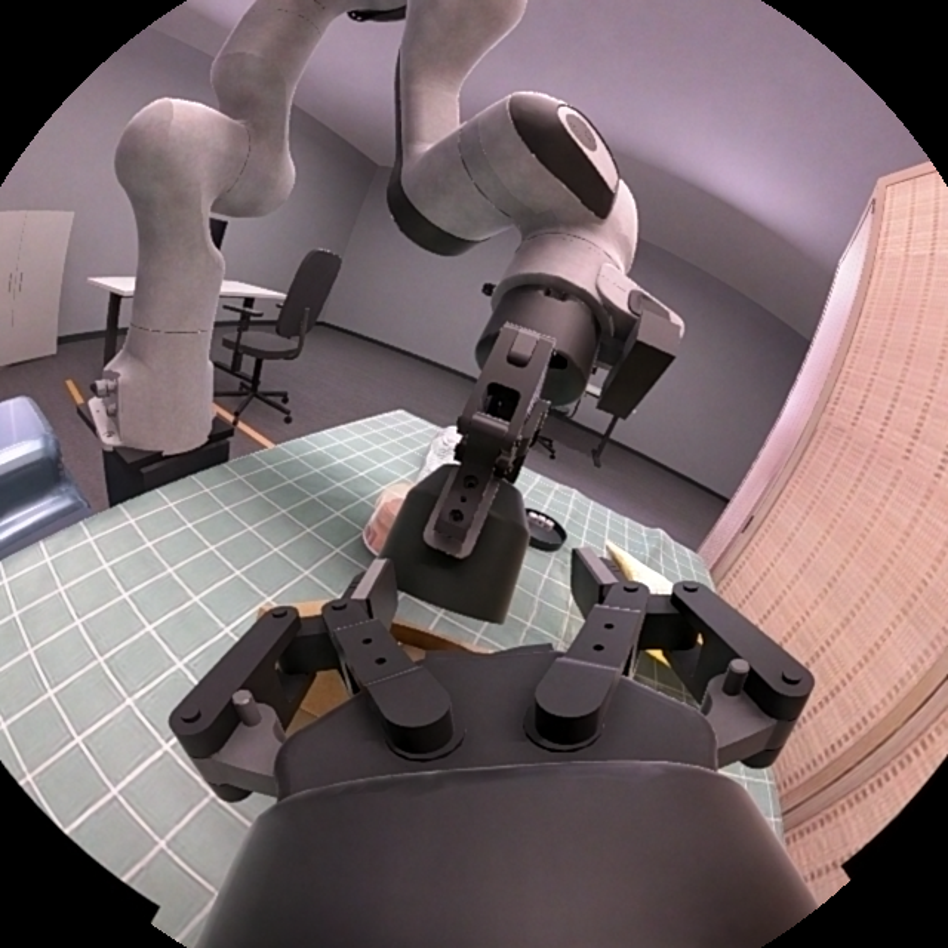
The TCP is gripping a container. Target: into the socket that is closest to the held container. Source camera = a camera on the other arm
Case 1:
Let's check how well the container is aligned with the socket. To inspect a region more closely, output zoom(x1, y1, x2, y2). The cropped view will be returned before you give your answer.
zoom(240, 480, 550, 790)
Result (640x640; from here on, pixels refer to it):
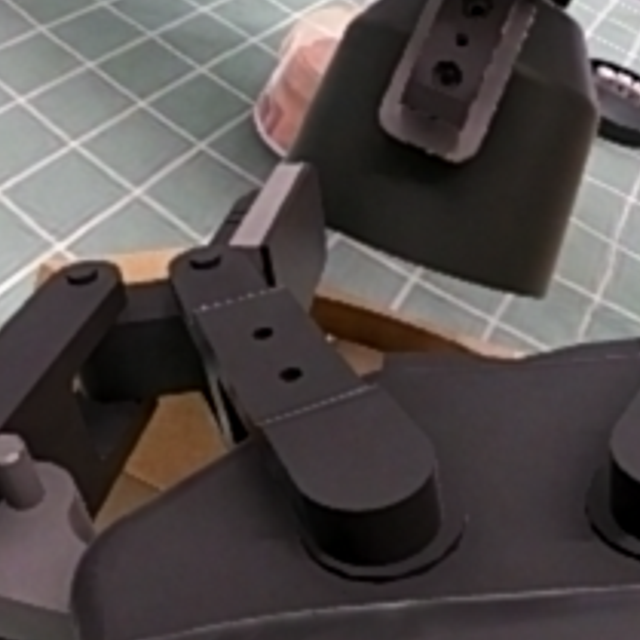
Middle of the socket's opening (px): (389, 344)
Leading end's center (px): (407, 245)
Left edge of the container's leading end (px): (272, 190)
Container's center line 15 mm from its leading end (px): (427, 192)
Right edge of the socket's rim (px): (535, 391)
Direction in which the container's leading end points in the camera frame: [-0.35, 0.91, -0.24]
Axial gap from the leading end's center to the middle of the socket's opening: 25 mm
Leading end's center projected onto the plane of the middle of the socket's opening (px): (375, 333)
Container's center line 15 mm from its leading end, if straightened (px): (426, 191)
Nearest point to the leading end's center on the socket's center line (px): (422, 253)
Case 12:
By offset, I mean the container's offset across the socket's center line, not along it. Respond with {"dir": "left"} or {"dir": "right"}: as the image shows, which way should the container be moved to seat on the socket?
{"dir": "right"}
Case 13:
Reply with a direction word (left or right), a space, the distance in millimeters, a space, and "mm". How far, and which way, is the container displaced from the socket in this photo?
left 4 mm
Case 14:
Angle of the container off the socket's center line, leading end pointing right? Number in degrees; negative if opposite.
-1.3
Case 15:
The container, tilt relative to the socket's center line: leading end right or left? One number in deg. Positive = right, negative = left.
-1.3
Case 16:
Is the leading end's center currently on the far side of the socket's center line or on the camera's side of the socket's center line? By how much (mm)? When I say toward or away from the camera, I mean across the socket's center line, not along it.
Can't tell exactly from this view: somewhere between 4 mm to the far side and 20 mm to the far side. A closer look or another angle would help.
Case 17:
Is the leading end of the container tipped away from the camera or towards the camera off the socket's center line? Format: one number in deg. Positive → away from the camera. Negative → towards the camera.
0.1
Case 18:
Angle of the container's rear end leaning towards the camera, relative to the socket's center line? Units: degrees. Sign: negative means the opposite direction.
0.1
